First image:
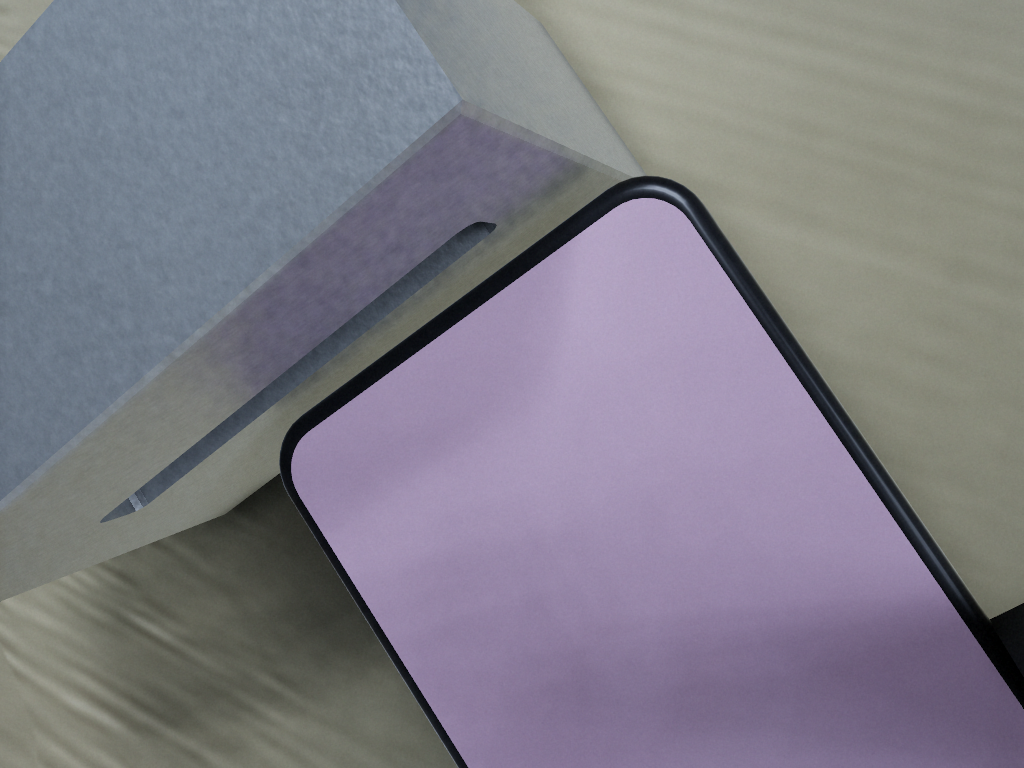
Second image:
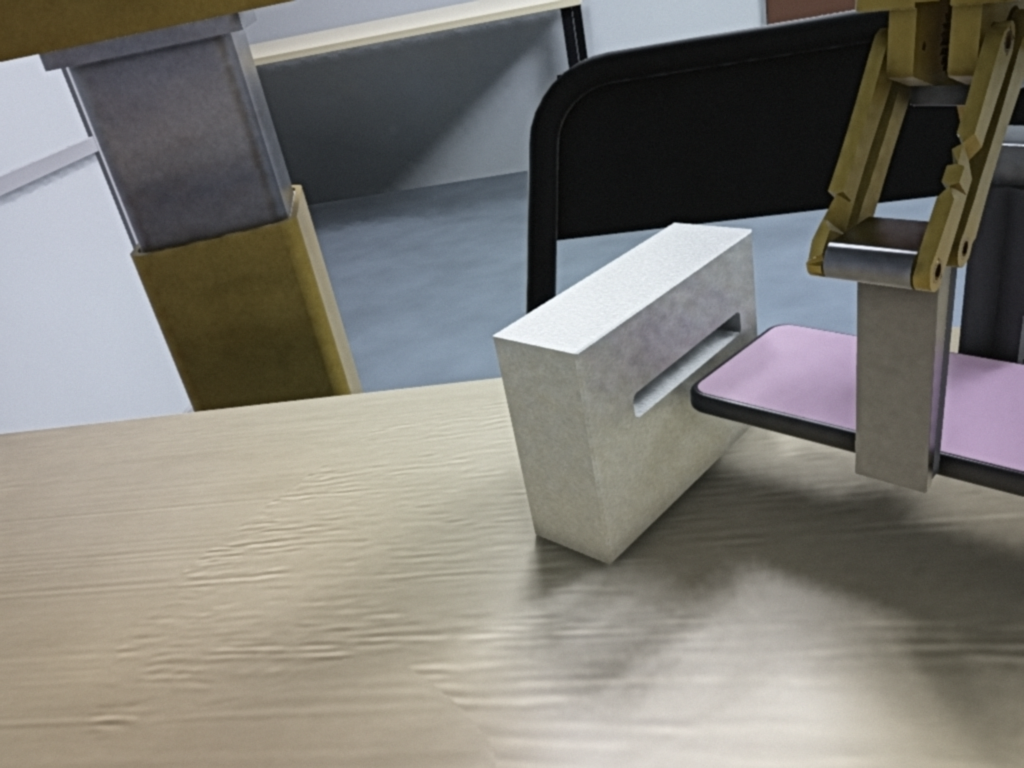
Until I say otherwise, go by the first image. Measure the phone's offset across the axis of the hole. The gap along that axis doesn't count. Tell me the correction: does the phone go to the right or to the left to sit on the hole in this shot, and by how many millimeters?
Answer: To the left, 25.6 millimeters
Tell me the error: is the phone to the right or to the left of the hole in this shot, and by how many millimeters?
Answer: To the right, 25.6 millimeters
